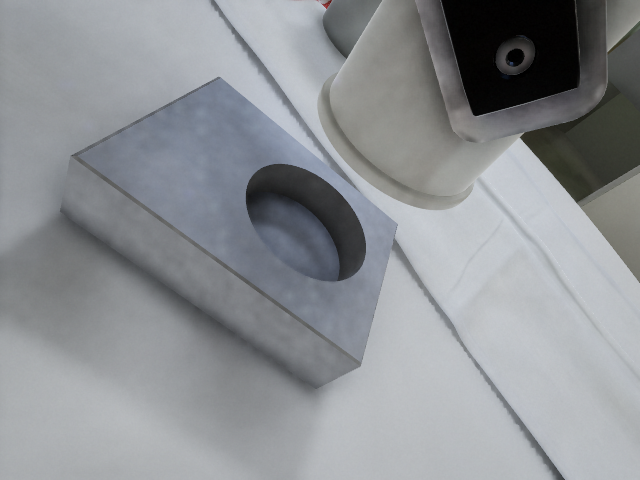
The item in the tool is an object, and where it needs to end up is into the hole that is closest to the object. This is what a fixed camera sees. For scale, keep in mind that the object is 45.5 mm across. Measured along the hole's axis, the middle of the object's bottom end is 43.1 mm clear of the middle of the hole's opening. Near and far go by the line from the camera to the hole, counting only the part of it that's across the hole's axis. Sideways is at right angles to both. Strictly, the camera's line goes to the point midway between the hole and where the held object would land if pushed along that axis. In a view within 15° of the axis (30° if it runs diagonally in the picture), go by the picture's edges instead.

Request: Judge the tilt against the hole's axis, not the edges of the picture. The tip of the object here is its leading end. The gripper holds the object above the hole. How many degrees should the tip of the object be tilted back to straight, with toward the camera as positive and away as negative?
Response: +7°
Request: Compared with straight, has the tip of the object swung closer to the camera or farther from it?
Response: farther
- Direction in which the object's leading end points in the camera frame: [-0.43, 0.53, 0.73]
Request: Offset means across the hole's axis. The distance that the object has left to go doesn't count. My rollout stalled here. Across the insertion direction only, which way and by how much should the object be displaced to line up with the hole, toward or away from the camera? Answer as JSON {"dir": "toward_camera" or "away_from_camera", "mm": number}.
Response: {"dir": "away_from_camera", "mm": 6}
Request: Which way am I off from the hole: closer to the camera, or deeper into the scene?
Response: Closer to the camera.
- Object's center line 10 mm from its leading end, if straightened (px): [425, 110]
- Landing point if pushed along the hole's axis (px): [307, 231]
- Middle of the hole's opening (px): [310, 218]
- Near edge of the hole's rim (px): [274, 255]
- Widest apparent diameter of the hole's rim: 143 px
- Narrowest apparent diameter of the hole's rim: 89 px
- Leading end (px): [396, 139]
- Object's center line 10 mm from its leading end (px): [421, 108]
